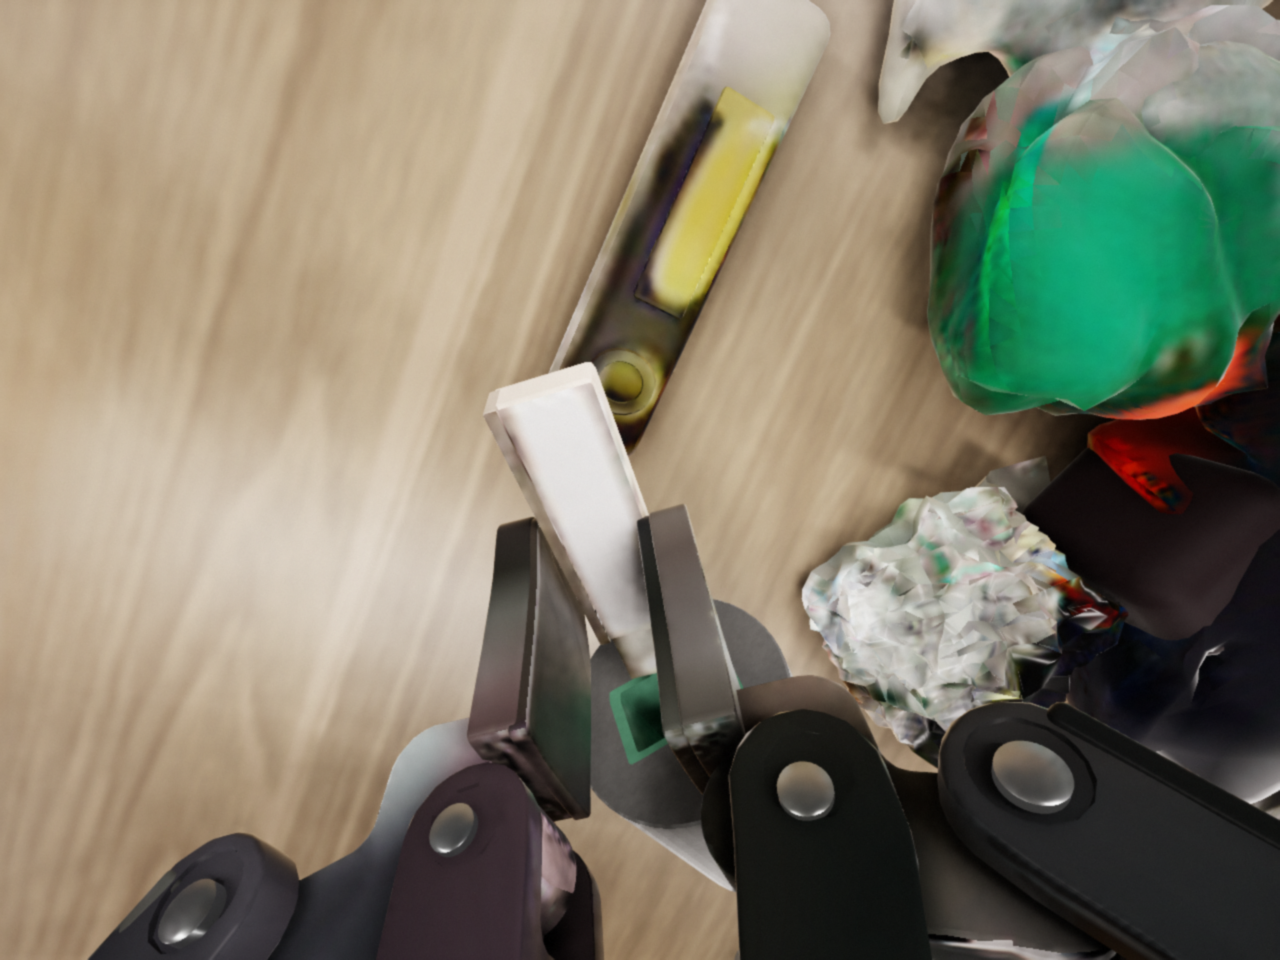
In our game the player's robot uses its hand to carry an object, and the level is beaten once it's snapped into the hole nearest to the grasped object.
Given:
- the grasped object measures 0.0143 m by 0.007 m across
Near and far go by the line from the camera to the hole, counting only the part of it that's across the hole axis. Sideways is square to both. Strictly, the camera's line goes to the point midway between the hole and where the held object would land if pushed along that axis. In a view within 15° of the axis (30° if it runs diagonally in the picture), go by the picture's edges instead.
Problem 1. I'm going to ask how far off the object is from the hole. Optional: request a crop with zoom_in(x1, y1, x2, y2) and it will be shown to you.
zoom_in(300, 350, 780, 830)
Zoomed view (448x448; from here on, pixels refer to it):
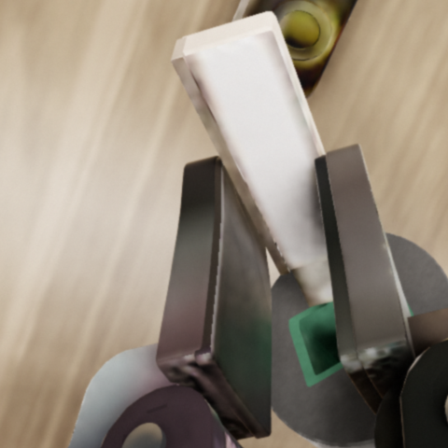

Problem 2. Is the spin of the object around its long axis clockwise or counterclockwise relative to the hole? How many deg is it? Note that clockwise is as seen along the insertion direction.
12° clockwise

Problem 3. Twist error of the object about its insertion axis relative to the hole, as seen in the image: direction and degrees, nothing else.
clockwise 12°

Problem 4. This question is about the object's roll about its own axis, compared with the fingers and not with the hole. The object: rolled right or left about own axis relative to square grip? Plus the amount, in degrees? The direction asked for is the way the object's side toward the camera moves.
0°

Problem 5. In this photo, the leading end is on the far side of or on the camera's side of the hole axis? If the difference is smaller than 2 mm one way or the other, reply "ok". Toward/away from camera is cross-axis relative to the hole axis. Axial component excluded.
Far side

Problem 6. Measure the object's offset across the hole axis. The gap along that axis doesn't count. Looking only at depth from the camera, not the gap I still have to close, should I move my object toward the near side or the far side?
Toward the near side.

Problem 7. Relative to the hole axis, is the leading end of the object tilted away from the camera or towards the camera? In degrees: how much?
5° towards

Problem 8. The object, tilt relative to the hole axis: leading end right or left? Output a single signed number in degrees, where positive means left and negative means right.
9

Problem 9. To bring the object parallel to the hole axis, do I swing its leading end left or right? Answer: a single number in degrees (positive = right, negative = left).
9
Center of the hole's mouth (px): (349, 323)
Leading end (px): (336, 291)
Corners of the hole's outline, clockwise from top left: (297, 321), (381, 275), (407, 326), (315, 376)
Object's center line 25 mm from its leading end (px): (298, 202)
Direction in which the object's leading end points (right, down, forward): [0.28, 0.78, 0.57]
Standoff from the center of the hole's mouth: 1.2 mm
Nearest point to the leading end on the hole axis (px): (347, 320)
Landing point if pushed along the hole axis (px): (338, 294)
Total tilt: 10°
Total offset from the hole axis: 6.6 mm
